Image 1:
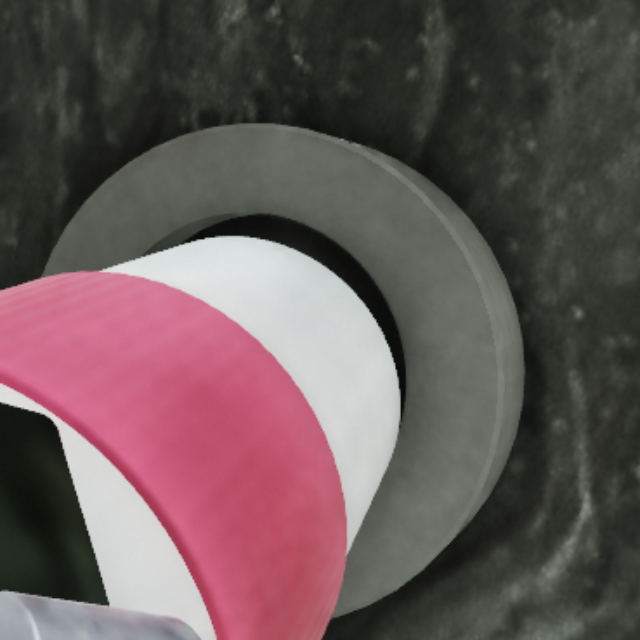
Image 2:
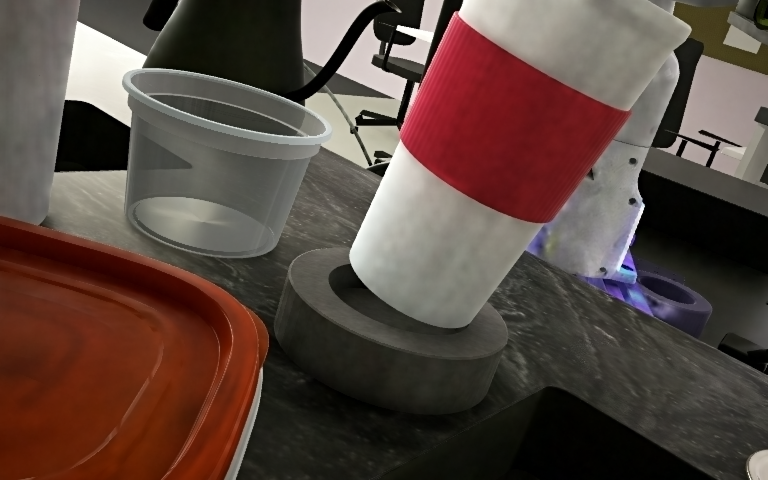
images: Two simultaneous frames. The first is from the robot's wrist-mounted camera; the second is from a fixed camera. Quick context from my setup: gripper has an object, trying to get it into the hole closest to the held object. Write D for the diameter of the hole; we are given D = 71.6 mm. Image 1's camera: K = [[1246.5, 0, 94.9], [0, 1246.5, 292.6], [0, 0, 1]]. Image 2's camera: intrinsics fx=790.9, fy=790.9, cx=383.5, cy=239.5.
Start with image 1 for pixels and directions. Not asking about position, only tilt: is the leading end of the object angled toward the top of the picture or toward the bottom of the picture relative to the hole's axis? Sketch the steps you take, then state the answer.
Leading end at (242, 390)
50 mm back along its center line: (148, 472)
If it were straight, that would be at (145, 418)
The difference has a component of 53.4 px toward the bottom of the picture
At about 5.66 px/mm, that's 53.4 / 5.66 = 9.4 mm
Its tail end leans asin(9.4 / 50) = 11° that way, so its leading end points toward the top of the picture
=> up
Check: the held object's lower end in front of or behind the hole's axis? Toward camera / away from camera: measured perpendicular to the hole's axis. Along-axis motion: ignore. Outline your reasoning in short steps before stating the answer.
Image 1: leading end at (242, 390), hole at (242, 375)
Image 2: leading end at (411, 283), hole at (399, 296)
Let g be the gap along the axis, d the offset away from image 1's camera, and s the offset downward in image 1
s ≈ 3.3 mm
In image 1 it looks 0.8 mm out along the axis: 0.36 g + 0.93 d - 0.02 s = 0.8
In image 2 it looks 7.7 mm out along the axis: 0.92 g - 0.38 d = 7.7
Solving: g = 7.5 mm, d = -2.0 mm
=> in front
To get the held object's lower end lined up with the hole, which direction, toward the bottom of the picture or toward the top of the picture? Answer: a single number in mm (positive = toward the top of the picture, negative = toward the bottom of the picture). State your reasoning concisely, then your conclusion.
Leading end at (242, 390), hole at (242, 375)
Gap along the axis ≈ 7.5 mm
Pushed straight in, it lands at (254, 387)
Its miss has a component of 14.9 px toward the bottom of the picture
Scale that way ≈ 4.58 px/mm
Offset = 14.9 / 4.58 = 3.3 mm
=> +3.3
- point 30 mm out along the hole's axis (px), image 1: (190, 388)
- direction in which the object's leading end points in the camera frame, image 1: [0.44, -0.22, 0.87]
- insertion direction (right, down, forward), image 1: [0.45, -0.03, 0.89]
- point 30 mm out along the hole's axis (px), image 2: (418, 240)
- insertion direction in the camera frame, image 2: [-0.29, 0.90, 0.32]
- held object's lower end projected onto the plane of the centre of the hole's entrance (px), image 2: (406, 297)
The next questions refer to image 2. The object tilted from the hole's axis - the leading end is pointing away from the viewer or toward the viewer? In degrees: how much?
3° away
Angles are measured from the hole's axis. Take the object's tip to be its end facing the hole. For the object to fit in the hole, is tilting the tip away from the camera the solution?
No
